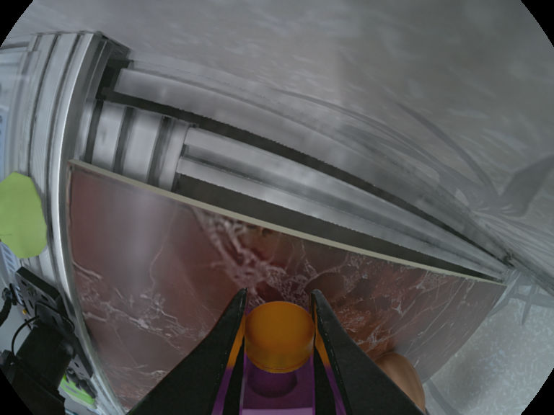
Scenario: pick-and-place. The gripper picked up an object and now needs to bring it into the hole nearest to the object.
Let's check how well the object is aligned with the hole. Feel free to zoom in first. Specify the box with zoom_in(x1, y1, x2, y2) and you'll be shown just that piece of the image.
zoom_in(220, 265, 370, 415)
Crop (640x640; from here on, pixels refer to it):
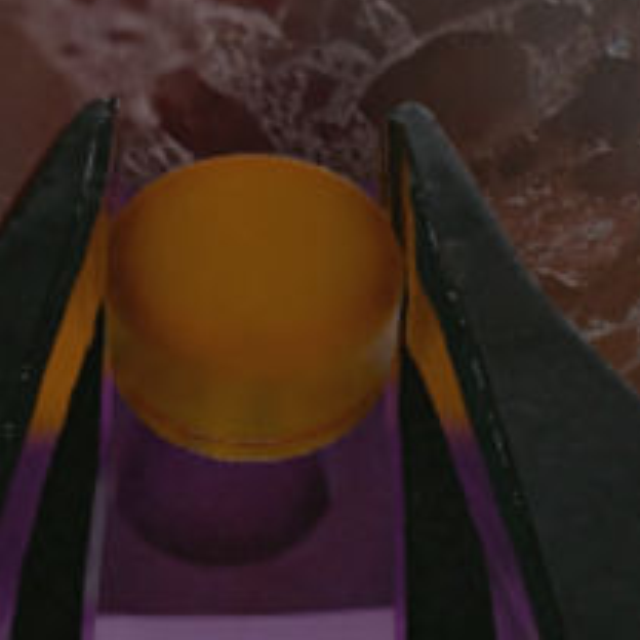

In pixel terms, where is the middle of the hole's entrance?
(221, 469)

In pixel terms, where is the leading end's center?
(250, 347)

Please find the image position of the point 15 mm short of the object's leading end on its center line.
(253, 262)

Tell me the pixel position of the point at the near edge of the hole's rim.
(220, 566)

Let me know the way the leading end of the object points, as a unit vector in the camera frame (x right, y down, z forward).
[-0.01, 0.95, 0.31]

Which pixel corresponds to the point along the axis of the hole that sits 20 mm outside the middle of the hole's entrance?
(220, 402)

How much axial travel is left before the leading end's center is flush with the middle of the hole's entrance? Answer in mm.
38 mm

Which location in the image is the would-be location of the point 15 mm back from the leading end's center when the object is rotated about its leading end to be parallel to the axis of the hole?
(252, 265)

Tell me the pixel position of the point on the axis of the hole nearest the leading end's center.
(218, 322)

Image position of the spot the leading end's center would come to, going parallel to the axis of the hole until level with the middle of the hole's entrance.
(247, 490)

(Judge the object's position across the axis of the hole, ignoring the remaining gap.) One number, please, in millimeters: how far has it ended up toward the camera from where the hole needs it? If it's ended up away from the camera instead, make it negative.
+4 mm

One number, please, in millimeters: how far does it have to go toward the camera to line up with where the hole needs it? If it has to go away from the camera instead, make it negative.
-4 mm
